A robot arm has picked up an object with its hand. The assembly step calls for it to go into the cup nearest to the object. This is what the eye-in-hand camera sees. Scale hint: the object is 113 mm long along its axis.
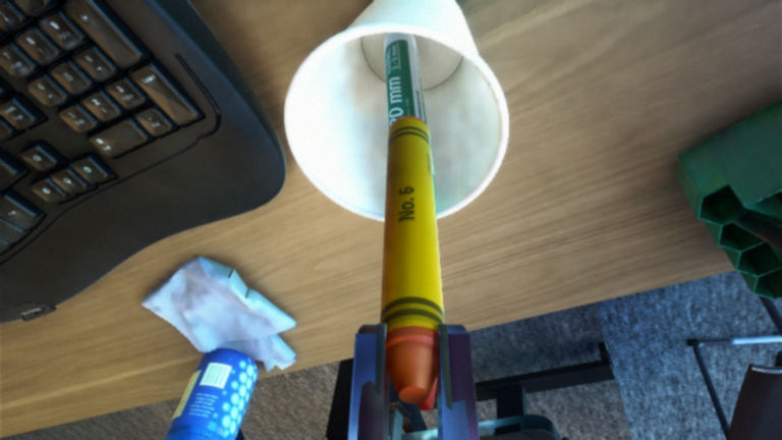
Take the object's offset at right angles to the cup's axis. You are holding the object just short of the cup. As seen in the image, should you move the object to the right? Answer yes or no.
No
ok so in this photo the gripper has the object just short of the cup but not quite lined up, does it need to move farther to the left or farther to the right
farther to the left
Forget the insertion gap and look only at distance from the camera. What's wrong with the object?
Too close to the camera.
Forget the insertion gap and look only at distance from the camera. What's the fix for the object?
Move it away from the camera.
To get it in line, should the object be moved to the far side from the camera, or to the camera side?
To the far side from the camera, 4.3 mm.
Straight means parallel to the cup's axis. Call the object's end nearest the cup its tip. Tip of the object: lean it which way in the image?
Right
